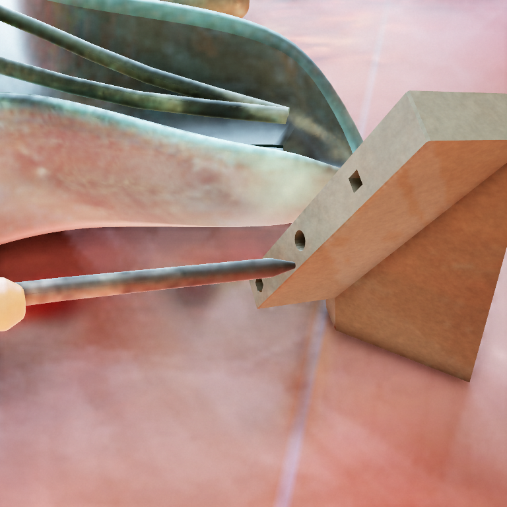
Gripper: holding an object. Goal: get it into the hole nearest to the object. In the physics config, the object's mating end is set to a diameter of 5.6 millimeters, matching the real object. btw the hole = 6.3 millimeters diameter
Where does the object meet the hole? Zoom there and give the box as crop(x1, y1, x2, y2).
crop(200, 180, 380, 360)
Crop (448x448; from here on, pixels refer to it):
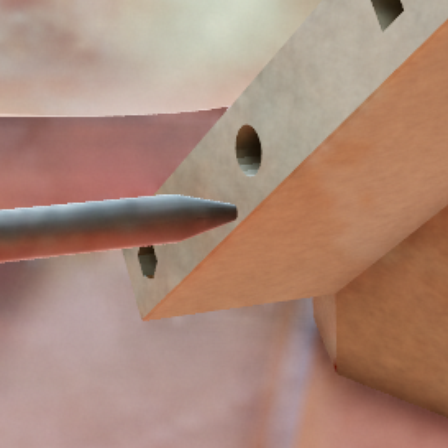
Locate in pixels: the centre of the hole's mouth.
[248, 150]
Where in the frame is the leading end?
[233, 212]
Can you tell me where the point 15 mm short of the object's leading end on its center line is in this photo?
[120, 222]
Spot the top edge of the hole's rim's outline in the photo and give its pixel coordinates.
[245, 124]
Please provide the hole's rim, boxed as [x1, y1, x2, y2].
[235, 124, 261, 176]
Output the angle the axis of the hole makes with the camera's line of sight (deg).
60.3
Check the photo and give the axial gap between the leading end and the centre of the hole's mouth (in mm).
4.4
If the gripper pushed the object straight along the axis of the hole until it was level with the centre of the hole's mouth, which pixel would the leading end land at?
[266, 208]
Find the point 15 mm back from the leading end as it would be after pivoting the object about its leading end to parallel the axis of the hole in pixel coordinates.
[117, 225]
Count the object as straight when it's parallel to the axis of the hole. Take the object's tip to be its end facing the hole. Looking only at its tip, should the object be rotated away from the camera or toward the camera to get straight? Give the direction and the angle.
Toward the camera, 3.2°
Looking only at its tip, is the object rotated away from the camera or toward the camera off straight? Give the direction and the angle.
Away from the camera, 3.2°
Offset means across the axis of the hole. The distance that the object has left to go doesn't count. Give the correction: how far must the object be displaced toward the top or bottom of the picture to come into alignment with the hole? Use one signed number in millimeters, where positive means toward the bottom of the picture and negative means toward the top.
-7.1 mm
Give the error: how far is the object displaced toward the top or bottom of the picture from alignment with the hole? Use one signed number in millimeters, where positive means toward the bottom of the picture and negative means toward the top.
+7.1 mm
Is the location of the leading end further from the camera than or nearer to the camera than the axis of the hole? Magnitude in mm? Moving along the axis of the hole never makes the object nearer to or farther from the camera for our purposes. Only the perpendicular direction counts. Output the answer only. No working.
2.8 mm nearer
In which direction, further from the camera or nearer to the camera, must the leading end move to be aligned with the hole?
further
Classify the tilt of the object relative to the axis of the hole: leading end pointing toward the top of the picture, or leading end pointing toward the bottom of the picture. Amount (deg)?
1.1 degrees down
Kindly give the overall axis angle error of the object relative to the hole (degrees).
3.4
